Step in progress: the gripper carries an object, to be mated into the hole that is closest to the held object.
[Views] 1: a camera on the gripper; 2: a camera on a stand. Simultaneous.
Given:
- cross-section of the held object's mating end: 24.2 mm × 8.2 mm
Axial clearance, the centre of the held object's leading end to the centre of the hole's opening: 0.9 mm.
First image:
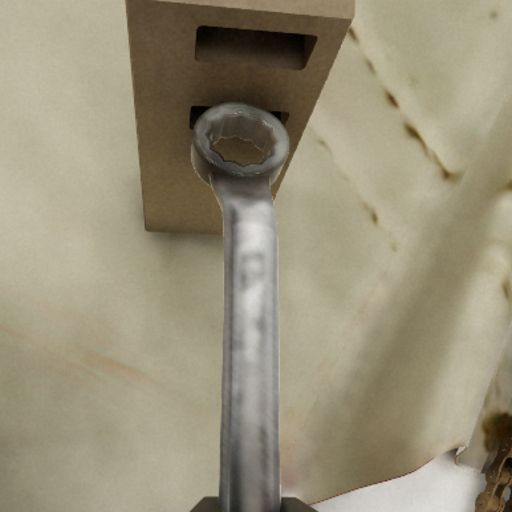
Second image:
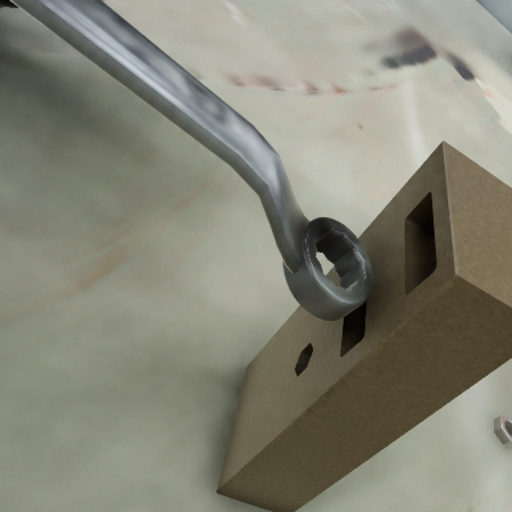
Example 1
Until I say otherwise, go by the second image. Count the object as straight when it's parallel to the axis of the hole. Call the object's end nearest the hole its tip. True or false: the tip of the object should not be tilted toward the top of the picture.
False
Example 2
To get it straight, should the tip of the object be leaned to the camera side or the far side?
Lean it 4° to the camera side.
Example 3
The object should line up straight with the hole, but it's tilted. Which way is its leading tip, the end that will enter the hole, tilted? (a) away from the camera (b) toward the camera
a
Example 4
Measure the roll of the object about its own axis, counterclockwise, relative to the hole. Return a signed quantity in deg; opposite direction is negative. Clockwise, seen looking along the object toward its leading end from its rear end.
-1
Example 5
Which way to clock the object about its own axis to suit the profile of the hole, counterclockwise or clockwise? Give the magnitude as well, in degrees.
counterclockwise, 1°
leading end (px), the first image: (238, 113)
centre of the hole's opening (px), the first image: (238, 121)
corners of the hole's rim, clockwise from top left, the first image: (190, 104), (290, 112), (281, 136), (188, 129)
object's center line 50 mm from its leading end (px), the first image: (238, 304)
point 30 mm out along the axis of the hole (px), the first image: (238, 239)
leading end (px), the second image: (362, 292)
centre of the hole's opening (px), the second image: (355, 307)
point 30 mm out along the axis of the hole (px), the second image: (234, 244)
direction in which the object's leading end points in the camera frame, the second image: [0.74, 0.50, 0.45]
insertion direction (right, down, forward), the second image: [0.83, 0.42, 0.38]
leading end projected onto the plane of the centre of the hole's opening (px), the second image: (365, 294)
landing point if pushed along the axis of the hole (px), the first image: (238, 109)
